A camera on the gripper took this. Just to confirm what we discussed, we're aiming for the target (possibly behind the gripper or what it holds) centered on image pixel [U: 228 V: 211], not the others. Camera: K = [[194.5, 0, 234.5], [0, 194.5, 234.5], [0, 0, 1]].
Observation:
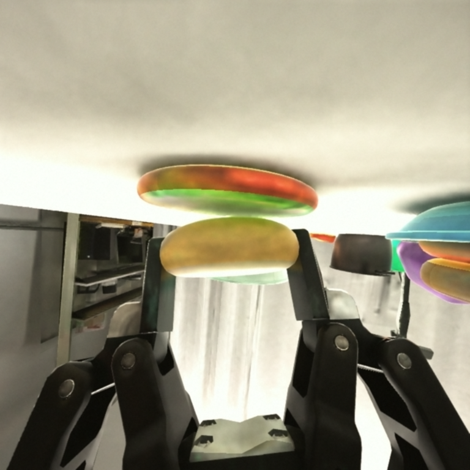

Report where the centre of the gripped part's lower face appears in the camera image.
(229, 233)

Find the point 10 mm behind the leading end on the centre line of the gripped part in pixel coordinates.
(230, 254)

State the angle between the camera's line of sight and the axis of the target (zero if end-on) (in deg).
83.4

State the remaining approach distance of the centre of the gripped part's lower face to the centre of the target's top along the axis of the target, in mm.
10.0 mm

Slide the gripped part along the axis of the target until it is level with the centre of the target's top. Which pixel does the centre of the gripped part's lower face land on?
(231, 212)

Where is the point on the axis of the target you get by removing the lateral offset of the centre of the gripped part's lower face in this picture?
(226, 233)

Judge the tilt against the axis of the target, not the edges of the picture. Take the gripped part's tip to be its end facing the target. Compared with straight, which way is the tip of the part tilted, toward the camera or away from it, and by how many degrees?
Away from the camera, 14.2°

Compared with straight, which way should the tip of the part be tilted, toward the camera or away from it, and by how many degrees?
Toward the camera, 14.2°

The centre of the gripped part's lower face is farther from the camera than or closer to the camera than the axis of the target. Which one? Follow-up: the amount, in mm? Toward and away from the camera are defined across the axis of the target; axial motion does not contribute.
Hard to tell from this view: somewhere between 3.0 mm farther and 19.0 mm farther. I'd look again from closer, or from another side.

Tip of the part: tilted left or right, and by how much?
Left by 7.5°

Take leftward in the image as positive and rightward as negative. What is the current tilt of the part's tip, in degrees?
7.5°
